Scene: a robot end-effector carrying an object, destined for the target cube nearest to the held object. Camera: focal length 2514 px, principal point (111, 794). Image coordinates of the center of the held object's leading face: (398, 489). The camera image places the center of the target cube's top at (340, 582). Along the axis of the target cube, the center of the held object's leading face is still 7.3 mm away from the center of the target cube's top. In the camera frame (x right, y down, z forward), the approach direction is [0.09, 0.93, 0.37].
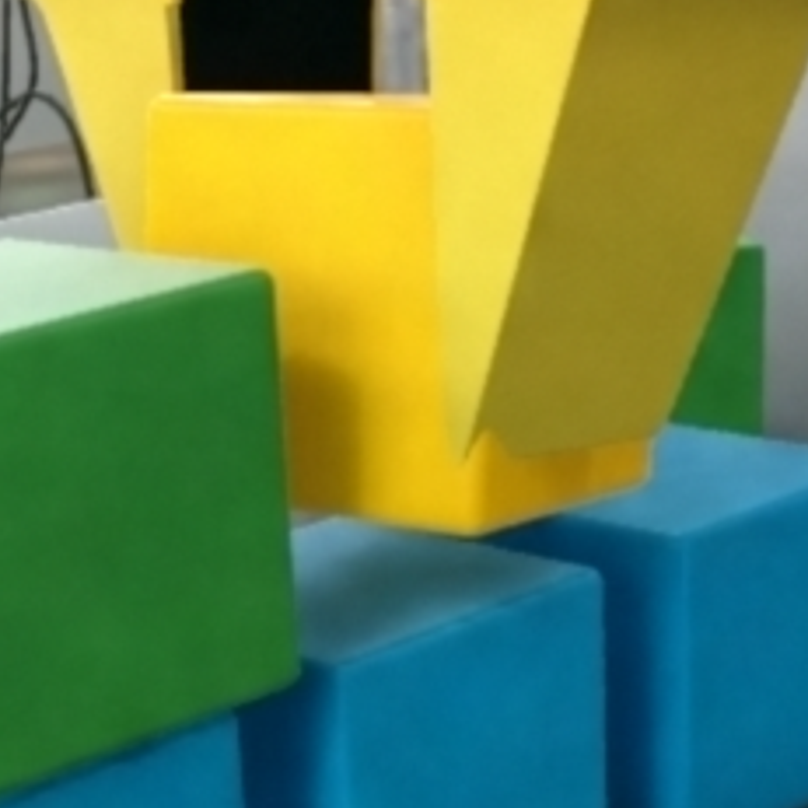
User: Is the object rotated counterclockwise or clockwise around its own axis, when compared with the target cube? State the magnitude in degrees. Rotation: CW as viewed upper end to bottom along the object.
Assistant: counterclockwise, 15 degrees
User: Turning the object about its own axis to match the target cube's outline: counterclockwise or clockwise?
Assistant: clockwise
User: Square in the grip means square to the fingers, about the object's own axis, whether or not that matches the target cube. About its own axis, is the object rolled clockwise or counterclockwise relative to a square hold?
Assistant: counterclockwise
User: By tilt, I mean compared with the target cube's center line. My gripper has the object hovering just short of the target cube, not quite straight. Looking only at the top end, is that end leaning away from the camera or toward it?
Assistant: Away from the camera.
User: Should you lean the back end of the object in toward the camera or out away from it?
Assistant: toward
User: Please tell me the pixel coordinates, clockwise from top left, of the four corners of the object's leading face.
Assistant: (134, 491), (333, 447), (653, 487), (477, 539)
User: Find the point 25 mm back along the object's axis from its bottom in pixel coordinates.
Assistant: (415, 164)
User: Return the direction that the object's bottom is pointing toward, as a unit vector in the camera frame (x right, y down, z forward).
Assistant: [-0.02, 0.96, 0.29]
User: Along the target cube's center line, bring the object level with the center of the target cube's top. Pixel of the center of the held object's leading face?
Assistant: (402, 577)
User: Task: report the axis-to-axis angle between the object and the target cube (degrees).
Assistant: 8 degrees
